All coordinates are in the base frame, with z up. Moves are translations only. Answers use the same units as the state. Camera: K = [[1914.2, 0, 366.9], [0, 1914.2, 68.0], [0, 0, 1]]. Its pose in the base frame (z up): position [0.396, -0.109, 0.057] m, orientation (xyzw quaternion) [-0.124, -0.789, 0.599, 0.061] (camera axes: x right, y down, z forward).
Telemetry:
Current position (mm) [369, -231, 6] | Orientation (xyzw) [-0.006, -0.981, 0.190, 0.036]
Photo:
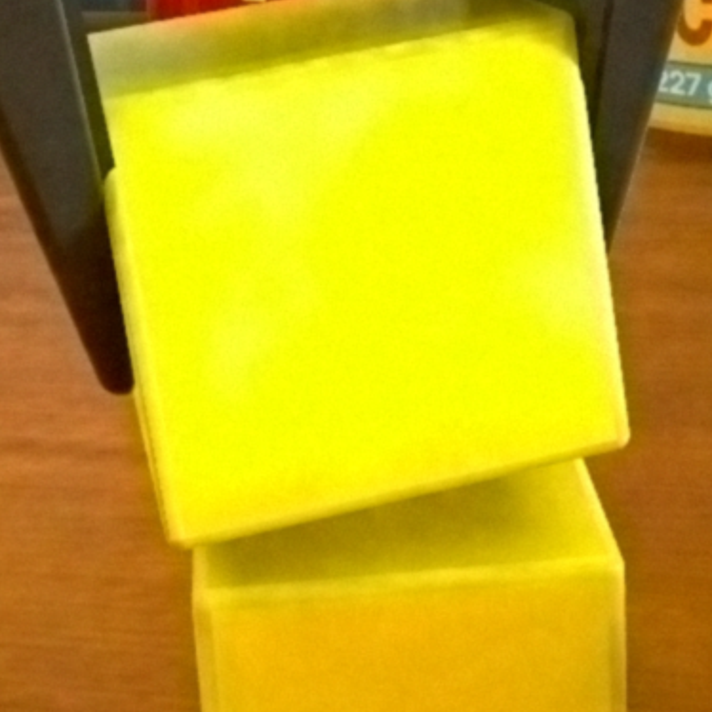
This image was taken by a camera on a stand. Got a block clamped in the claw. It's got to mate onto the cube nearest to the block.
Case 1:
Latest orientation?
[-0.006, -0.981, 0.190, 0.036]

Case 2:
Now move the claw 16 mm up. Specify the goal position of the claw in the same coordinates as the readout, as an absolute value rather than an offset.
[369, -231, 22]
